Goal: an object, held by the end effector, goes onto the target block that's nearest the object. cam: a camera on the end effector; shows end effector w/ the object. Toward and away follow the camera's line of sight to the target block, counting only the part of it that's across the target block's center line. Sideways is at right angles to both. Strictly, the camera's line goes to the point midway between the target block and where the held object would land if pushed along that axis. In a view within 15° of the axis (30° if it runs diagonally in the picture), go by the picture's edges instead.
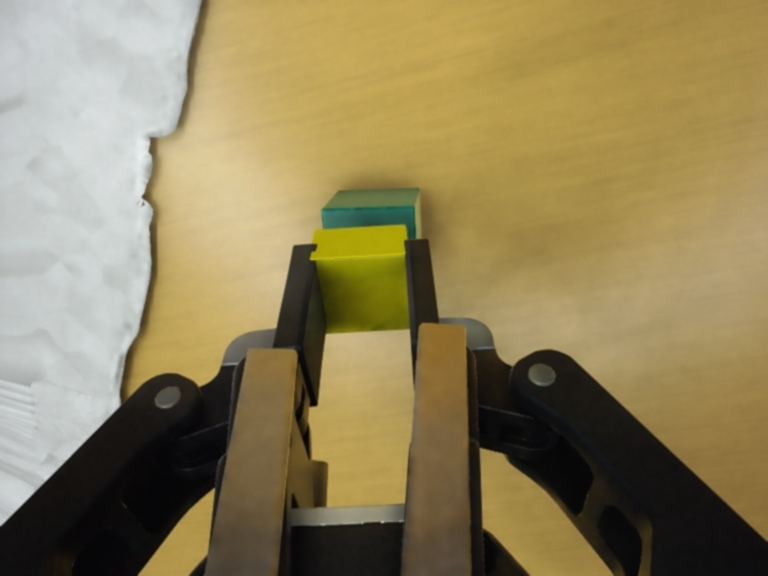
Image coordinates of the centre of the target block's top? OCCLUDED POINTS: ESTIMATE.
(370, 250)

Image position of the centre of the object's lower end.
(363, 264)

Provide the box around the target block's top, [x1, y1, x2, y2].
[319, 205, 418, 291]

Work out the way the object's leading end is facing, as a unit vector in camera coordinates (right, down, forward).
[-0.02, -0.61, 0.79]

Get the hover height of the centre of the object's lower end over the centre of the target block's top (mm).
14 mm

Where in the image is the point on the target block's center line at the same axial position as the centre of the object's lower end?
(363, 265)

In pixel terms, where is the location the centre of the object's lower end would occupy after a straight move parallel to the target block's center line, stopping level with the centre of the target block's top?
(370, 249)

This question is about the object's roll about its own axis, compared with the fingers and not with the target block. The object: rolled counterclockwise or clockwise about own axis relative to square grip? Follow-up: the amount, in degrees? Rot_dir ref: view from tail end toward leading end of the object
Clockwise, 1.3°

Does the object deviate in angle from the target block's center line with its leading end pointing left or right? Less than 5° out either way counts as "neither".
Left

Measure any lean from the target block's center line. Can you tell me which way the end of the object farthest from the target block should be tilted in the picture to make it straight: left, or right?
Left

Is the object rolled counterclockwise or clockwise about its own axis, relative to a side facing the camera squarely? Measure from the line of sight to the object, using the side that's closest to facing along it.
Counterclockwise

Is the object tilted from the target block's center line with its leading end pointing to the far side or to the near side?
Near side

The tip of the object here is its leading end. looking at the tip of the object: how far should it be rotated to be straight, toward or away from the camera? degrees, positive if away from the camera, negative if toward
+11.1°
